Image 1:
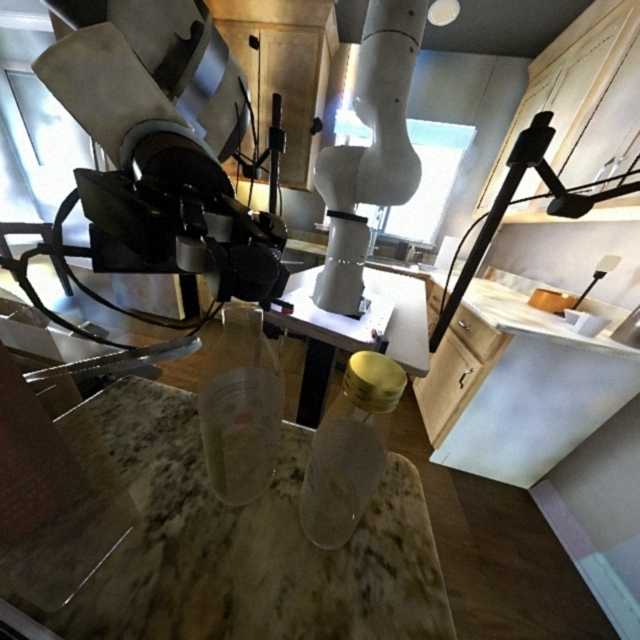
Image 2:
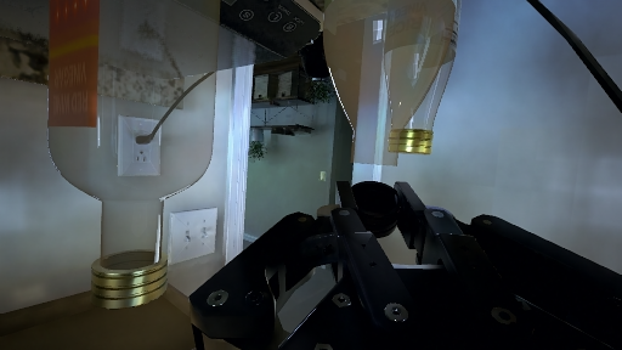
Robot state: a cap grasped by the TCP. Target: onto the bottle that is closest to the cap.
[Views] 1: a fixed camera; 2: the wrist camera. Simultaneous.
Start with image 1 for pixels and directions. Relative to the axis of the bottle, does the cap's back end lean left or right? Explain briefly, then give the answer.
Leading end at (246, 283)
10 mm back along its center line: (251, 272)
If it were straight, that would be at (246, 267)
The difference has a component of 4.7 px right
At about 1.77 px/mm, that's 4.7 / 1.77 = 2.7 mm
Its back end leans asin(2.7 / 10) = 16° that way, so its leading end points left
=> right

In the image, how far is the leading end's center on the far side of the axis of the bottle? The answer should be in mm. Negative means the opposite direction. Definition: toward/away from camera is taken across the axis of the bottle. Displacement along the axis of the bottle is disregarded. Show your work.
Image 1: leading end at (246, 283), bottle at (243, 309)
Image 2: leading end at (374, 196), bottle at (373, 164)
Let g be the gap along the axis, d the offset away from image 1's camera, and s the offset to the right in image 1
s ≈ 1.9 mm
In image 1 it looks 16.6 mm out along the axis: 0.91 g + 0.42 d = 16.6
In image 2 it looks 2.0 mm across the axis (right is positive): 0.58 d + 0.82 s = 2.0
Solving: g = 17.9 mm, d = 0.8 mm
=> 0.8

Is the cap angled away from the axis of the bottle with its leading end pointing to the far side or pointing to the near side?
far side
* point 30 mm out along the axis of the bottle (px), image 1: (242, 264)
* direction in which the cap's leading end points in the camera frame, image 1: [-0.53, 0.53, 0.67]
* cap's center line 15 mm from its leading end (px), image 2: (371, 216)
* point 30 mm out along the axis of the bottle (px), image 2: (368, 218)
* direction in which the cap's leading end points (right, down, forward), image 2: [0.00, -0.81, -0.59]
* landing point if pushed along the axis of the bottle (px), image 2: (377, 164)
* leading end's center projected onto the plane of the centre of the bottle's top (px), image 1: (246, 309)
